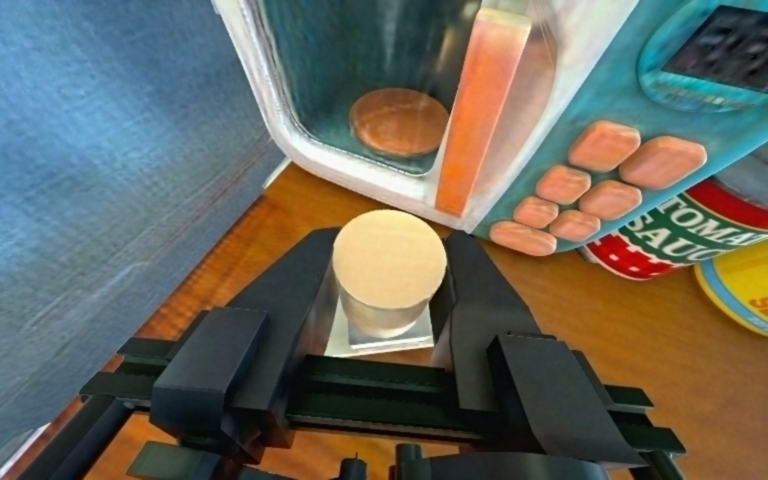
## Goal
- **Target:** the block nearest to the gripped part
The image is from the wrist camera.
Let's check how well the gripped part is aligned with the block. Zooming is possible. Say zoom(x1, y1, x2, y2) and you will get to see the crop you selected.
zoom(310, 200, 500, 390)
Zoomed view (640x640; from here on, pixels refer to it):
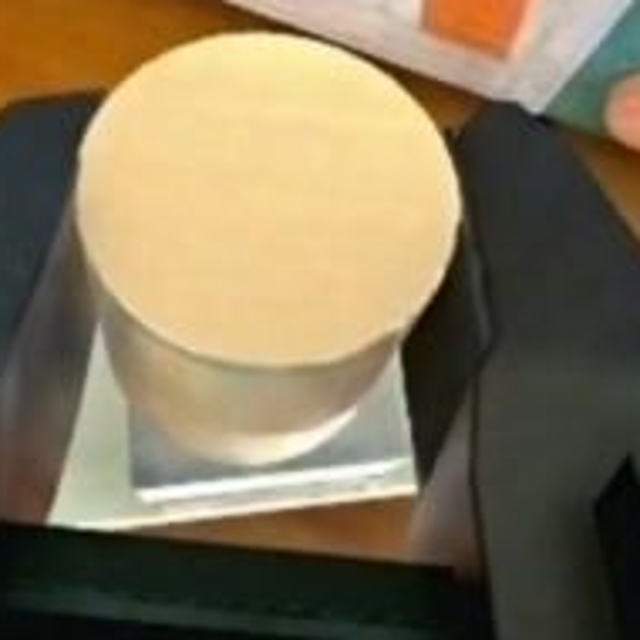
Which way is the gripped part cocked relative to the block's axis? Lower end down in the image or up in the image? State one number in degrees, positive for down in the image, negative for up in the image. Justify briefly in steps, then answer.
Lower end at (244, 319)
20 mm back along its center line: (259, 235)
If it were straight, that would be at (255, 255)
The difference has a component of 20.4 px up in the image
At about 10.98 px/mm, that's 20.4 / 10.98 = 1.9 mm
Its top leans asin(1.9 / 20) = 5° that way, so its lower end points down in the image
So: +5
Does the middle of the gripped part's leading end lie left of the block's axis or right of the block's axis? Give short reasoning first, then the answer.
Lower end at (244, 319), block at (259, 337)
Gap along the axis ≈ 7.3 mm
Pushed straight on, it lands at (241, 337)
Its miss has a component of 17.9 px left
Scale that way ≈ 8.69 px/mm
Offset = 17.9 / 8.69 = 2.1 mm
So: Left
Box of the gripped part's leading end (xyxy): [105, 199, 380, 465]
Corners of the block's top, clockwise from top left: (119, 229), (367, 208), (416, 459), (129, 492)
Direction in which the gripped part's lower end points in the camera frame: [-0.07, 0.56, 0.83]
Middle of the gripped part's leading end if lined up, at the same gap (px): (263, 320)
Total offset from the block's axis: 2.1 mm
